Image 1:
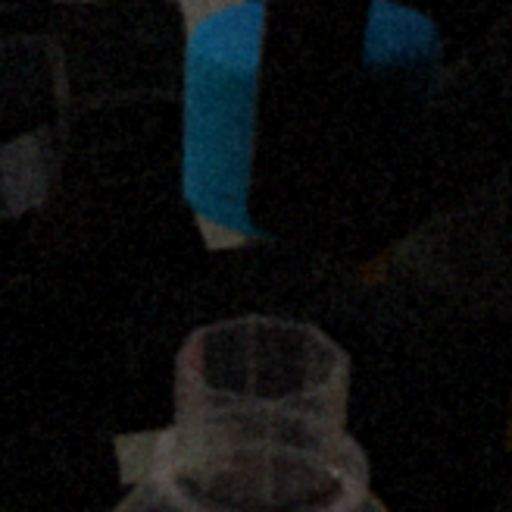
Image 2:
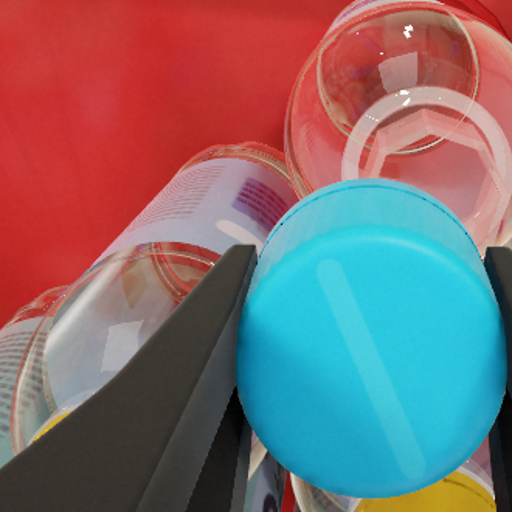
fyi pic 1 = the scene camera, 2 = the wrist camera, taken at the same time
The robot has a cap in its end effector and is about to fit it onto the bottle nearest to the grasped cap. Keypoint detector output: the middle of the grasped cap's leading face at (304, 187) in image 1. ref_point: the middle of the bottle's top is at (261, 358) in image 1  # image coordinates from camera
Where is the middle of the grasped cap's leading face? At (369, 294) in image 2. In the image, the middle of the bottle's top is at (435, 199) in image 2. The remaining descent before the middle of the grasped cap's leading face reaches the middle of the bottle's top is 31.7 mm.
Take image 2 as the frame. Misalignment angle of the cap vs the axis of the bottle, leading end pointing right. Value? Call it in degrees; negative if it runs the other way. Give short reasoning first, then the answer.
Leading end at (369, 294)
20 mm back along its center line: (371, 366)
If it were straight, that would be at (370, 366)
The difference has a component of 1.1 px right
At about 9.67 px/mm, that's 1.1 / 9.67 = 0.1 mm
Its tail end leans asin(0.1 / 20) = 0° that way
=> 0

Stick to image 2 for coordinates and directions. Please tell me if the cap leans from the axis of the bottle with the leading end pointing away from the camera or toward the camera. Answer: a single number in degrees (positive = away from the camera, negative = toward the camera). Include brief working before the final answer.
If it were straight, the cap would be seen about 20° from end-on
It's seen about 20° from end-on
Its tail end leans 20 - 20 = 0°
=> 0

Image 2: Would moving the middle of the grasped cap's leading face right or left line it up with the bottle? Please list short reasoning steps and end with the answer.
Leading end at (369, 294), bottle at (435, 199)
Gap along the axis ≈ 31.7 mm
Pushed straight on, it lands at (369, 222)
Its miss has a component of 68.6 px left
Scale that way ≈ 6.17 px/mm
Offset = 68.6 / 6.17 = 11.1 mm
=> Right

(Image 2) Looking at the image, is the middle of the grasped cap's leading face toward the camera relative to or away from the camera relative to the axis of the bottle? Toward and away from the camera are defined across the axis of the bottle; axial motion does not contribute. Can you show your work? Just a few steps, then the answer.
Image 2: leading end at (369, 294), bottle at (435, 199)
Image 1: leading end at (304, 187), bottle at (261, 358)
Let g be the gap along the axis, d the offset away from image 2's camera, and s the offset to the right in image 2
s ≈ -11.1 mm
In image 2 it looks 8.9 mm out along the axis: 0.26 g + 0.95 d + 0.14 s = 8.9
In image 1 it looks 21.4 mm out along the axis: 0.85 g + 0.11 d + 0.52 s = 21.4
Solving: g = 31.7 mm, d = 2.3 mm
=> Away
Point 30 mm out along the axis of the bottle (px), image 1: (268, 165)
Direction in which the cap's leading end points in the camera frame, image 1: [0.09, 0.88, 0.47]
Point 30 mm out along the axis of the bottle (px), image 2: (453, 260)
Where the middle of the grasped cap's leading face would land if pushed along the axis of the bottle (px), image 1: (294, 400)

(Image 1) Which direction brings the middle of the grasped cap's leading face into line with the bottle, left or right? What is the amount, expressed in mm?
Left, 4.6 mm

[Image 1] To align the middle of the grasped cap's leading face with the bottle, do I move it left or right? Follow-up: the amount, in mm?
Left, 4.6 mm

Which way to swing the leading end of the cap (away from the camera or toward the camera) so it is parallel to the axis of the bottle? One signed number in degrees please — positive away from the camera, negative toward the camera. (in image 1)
0
